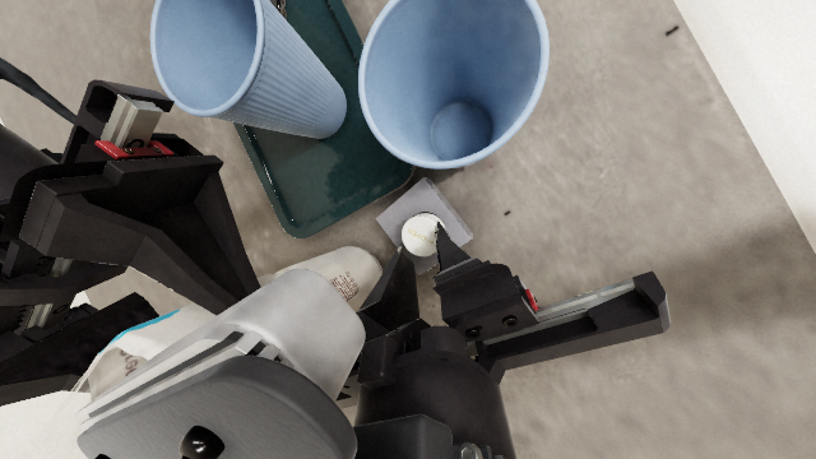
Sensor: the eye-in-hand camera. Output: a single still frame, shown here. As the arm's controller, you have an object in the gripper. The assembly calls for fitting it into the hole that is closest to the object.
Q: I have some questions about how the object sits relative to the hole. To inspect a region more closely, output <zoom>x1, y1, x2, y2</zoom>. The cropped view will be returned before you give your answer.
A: <zoom>370, 160, 500, 290</zoom>
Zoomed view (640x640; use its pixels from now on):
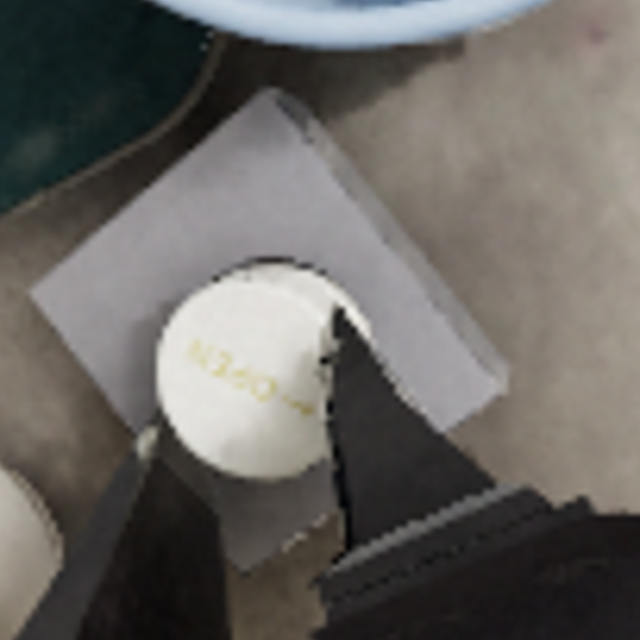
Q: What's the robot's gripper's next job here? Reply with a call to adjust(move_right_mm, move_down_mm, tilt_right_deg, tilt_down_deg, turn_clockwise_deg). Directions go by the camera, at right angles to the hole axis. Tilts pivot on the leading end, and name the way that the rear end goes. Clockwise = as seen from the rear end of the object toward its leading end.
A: adjust(-3.2, 0.3, 5, -5, 0)
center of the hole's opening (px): [272, 353]
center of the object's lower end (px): [279, 360]
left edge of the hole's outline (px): [180, 350]
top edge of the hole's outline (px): [273, 256]
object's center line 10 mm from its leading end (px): [260, 374]
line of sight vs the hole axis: 14°
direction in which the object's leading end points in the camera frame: [0.35, -0.20, 0.91]
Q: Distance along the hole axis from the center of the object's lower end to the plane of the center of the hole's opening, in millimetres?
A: Can't tell exactly when looking along the axis: roughly 0 to 20 mm. A side view would settle it.
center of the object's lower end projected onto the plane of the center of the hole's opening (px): [292, 352]
